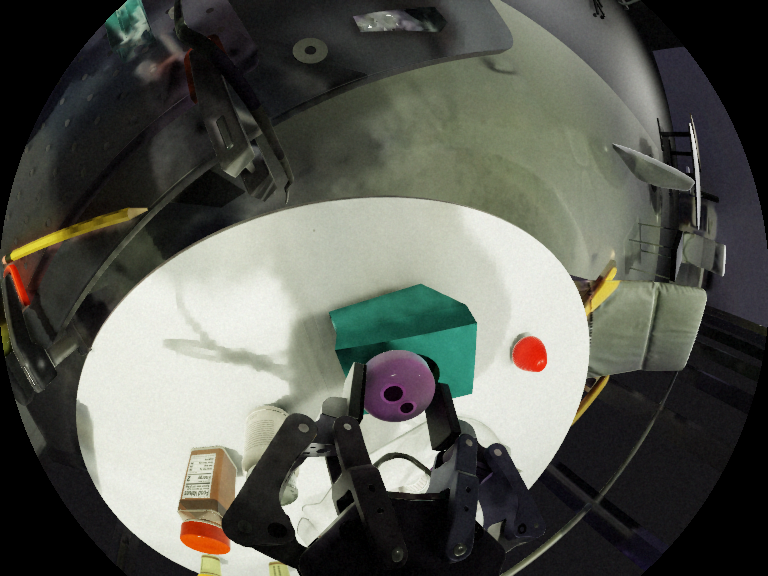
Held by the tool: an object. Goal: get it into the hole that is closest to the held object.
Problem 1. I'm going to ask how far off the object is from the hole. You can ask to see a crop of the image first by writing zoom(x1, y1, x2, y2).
zoom(310, 260, 470, 420)
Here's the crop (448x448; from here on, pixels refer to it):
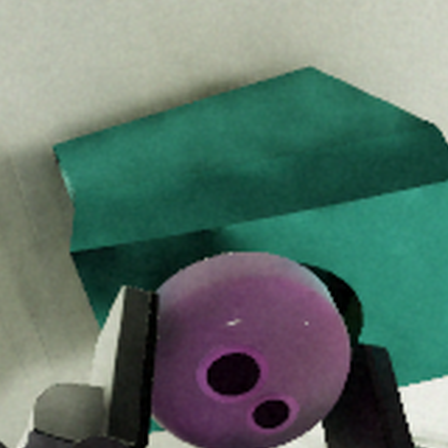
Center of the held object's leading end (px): (236, 339)
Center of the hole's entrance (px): (262, 336)
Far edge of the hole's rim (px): (270, 396)
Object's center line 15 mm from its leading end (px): (246, 379)
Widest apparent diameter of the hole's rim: 205 px
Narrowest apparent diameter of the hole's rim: 132 px
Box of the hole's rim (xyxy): [159, 261, 363, 397]
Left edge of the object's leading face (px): (133, 356)
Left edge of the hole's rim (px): (159, 350)
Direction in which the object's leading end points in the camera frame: [-0.11, -0.25, 0.96]
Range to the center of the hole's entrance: 18.7 cm
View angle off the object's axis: 35°
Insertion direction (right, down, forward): [-0.07, -0.48, 0.88]
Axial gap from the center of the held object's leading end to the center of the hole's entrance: 13.7 mm
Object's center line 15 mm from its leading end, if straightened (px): (243, 392)
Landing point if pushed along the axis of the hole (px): (230, 295)

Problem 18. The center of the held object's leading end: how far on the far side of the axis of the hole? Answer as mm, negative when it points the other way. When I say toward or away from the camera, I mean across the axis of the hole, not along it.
-16.2

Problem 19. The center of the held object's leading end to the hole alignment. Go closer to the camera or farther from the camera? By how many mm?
16.2 mm farther

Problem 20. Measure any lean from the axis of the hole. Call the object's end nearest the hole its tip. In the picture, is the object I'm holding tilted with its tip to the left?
Yes

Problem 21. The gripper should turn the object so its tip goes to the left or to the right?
So the tip goes to the right.

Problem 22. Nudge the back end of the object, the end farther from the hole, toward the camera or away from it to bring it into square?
Away from it

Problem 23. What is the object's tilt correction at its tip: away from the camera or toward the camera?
The tip needs 14° toward the camera.
